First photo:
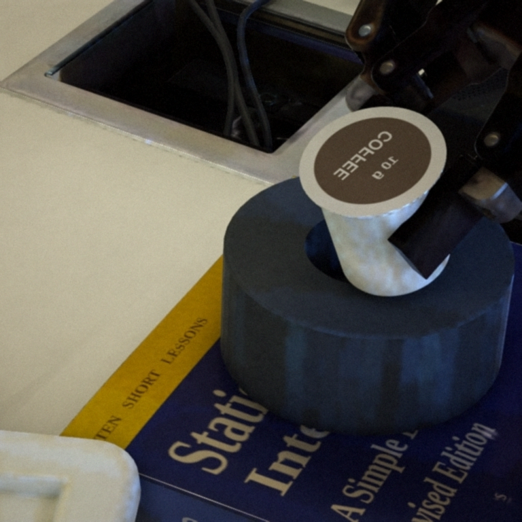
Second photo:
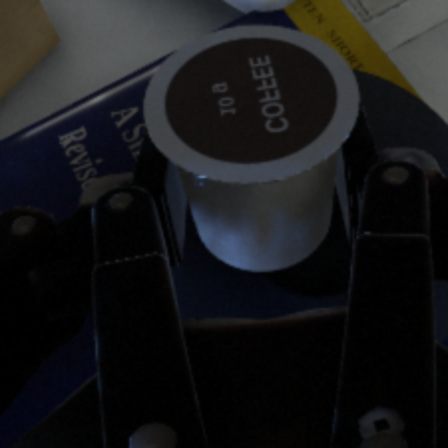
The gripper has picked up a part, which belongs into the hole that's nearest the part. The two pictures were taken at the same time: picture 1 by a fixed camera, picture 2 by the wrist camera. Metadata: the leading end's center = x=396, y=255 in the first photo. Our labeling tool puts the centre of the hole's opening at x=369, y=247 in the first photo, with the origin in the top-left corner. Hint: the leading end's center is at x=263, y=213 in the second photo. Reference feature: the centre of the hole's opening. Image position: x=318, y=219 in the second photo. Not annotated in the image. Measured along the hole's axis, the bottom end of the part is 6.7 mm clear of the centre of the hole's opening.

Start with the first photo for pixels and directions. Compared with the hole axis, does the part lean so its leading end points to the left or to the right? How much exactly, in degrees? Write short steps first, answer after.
Leading end at x=396, y=255
30 mm back along its center line: x=381, y=195
If it were straight, that would be at x=403, y=181
The difference has a component of 20.7 px to the left
At about 3.06 px/mm, that's 20.7 / 3.06 = 6.8 mm
Its rear end leans asin(6.8 / 30) = 13° that way, so its leading end points to the right
Final answer: 13° right
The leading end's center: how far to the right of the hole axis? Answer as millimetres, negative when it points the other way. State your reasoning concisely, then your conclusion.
Leading end at x=396, y=255, hole at x=369, y=247
Gap along the axis ≈ 6.7 mm
Pushed straight in, it lands at x=394, y=271
Its miss has a component of 27.4 px to the right
Scale that way ≈ 2.92 px/mm
Offset = 27.4 / 2.92 = 9.4 mm
Final answer: 9.4
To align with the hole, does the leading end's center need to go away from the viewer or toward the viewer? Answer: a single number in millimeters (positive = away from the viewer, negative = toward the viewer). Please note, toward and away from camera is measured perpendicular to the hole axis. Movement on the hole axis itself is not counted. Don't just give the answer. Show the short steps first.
The first photo: leading end at x=396, y=255, hole at x=369, y=247
The second photo: leading end at x=263, y=213, hole at x=318, y=219
Let g be the gap along the axis, d the offset away from the first photo's camera, and s the offset to the right in the first photo
s ≈ 9.4 mm
In the first photo it looks -1.7 mm out along the axis: 0.82 g + 0.58 d - 0.01 s = -1.7
In the second photo it looks -14.9 mm across the axis (right is positive): 0.93 d - 0.37 s = -14.9
Solving: g = 6.7 mm, d = -12.3 mm
Final answer: 12.3
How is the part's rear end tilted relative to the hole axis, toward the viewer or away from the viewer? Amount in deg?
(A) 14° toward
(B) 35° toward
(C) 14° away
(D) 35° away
A
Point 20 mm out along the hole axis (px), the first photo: x=373, y=199
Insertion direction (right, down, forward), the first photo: [-0.04, 0.81, 0.59]
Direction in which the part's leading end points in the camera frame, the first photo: [0.21, 0.65, 0.73]
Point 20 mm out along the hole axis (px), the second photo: x=323, y=199
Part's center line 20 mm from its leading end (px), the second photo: x=258, y=169
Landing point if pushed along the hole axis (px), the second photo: x=263, y=219
